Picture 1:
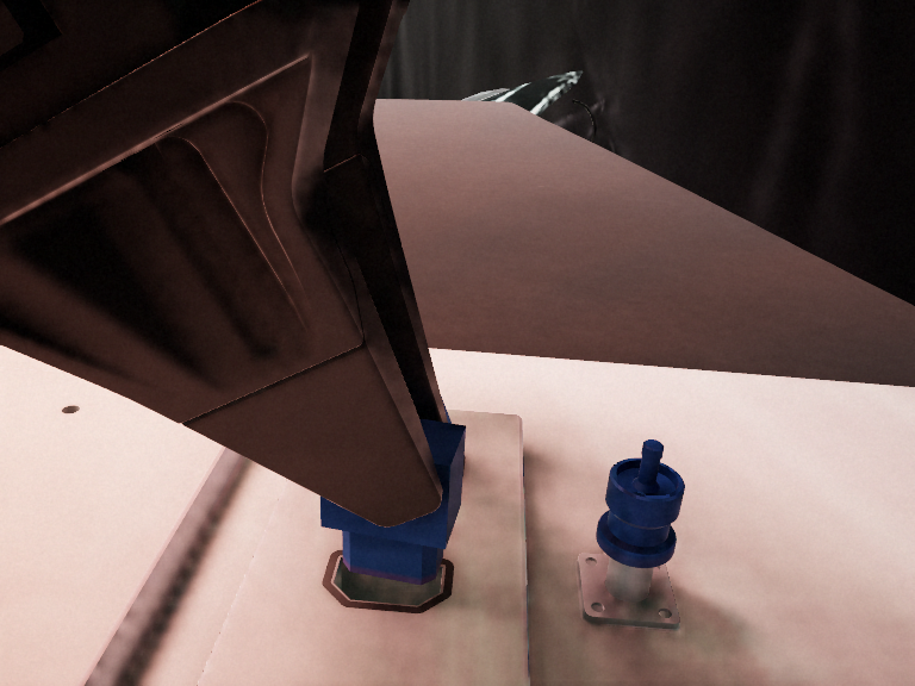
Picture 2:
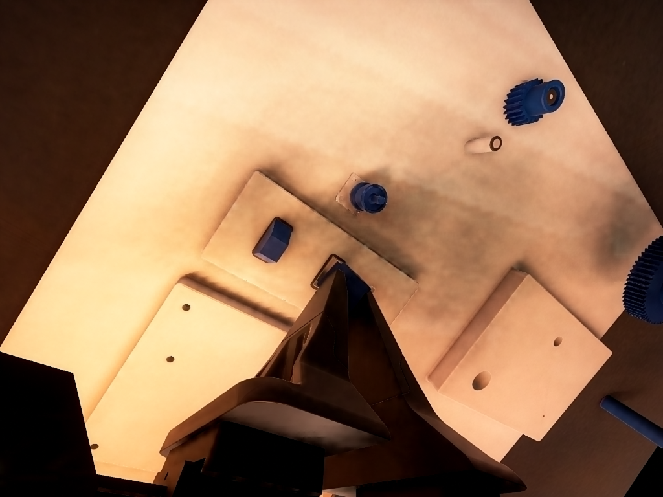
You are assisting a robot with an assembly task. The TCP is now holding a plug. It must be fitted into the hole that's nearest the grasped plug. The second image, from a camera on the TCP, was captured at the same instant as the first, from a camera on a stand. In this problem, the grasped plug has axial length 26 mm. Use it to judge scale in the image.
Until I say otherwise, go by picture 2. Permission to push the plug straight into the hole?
Yes. It's lined up and straight, so push it straight in.
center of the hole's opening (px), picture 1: (388, 580)
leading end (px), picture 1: (391, 562)
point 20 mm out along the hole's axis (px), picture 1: (390, 487)
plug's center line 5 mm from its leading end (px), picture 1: (392, 540)
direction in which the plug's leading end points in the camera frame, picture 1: [-0.05, 0.90, 0.43]
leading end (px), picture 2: (332, 276)
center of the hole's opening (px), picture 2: (330, 275)
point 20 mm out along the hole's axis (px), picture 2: (341, 290)
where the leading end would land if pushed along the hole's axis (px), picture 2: (330, 274)
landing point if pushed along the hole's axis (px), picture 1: (391, 579)

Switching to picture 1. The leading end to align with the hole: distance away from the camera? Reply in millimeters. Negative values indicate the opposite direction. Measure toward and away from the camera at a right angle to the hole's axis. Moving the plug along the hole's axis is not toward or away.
-0.4
